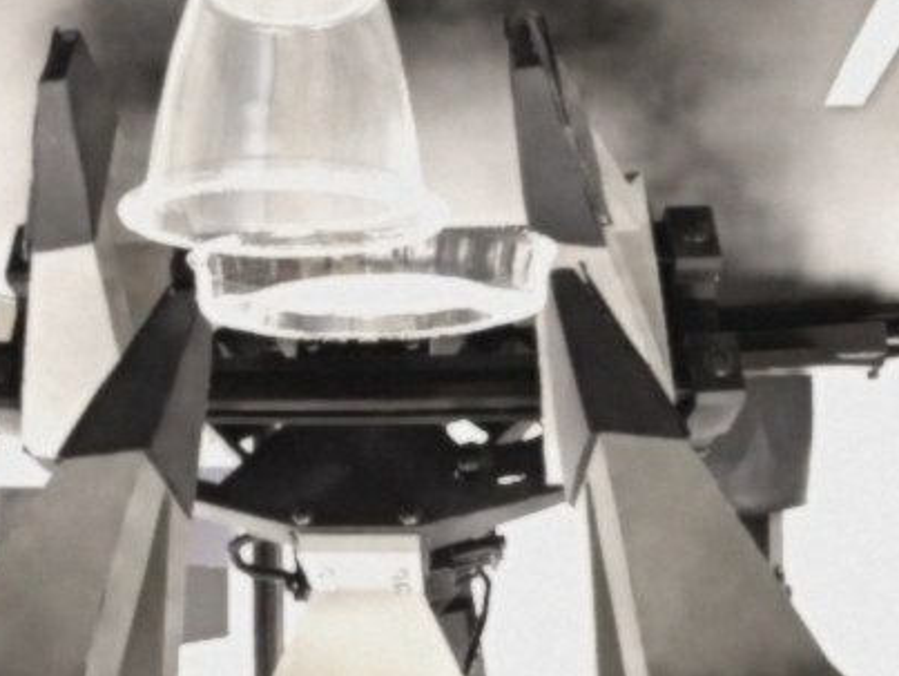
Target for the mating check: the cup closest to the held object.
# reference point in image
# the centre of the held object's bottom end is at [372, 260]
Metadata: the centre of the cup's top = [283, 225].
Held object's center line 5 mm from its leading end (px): [373, 299]
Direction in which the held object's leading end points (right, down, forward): [-0.02, -0.97, 0.24]
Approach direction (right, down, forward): [0.00, -0.97, 0.23]
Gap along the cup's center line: 5 mm
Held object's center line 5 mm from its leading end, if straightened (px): [372, 299]
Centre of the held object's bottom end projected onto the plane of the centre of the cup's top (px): [371, 219]
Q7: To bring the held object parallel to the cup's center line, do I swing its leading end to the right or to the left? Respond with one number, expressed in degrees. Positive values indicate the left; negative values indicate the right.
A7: -1
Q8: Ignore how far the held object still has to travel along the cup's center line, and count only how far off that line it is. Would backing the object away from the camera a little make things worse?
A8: No
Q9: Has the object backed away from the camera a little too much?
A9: No
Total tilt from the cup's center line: 1°
